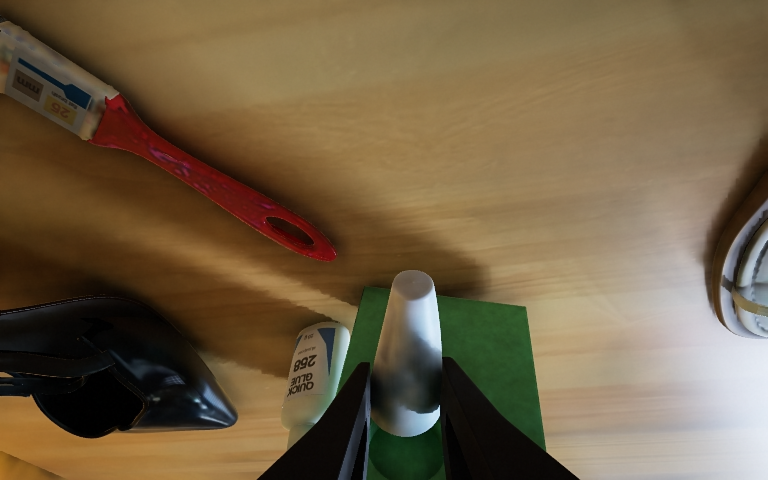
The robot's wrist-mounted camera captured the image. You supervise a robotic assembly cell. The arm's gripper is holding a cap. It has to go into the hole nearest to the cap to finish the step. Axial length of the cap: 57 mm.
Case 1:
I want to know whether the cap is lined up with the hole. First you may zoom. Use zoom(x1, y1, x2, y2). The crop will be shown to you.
zoom(200, 130, 550, 480)
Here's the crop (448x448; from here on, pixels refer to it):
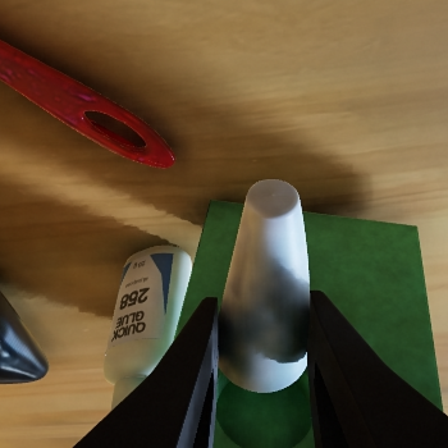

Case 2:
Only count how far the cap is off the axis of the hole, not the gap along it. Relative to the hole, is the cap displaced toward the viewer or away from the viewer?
Away from the viewer

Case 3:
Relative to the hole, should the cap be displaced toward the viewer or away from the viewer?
Toward the viewer

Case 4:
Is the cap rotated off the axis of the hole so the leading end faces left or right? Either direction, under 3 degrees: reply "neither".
neither

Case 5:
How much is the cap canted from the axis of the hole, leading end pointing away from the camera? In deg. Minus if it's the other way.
0

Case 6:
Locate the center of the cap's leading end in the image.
[261, 346]

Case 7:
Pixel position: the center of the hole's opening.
[264, 398]

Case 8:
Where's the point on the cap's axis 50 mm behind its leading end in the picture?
[271, 219]

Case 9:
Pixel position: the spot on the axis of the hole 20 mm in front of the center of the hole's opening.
[268, 369]

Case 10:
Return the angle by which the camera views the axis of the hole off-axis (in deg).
20 degrees

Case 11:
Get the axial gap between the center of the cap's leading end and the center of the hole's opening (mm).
30 mm

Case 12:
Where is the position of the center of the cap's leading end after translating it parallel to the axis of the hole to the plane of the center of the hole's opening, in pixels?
[256, 394]
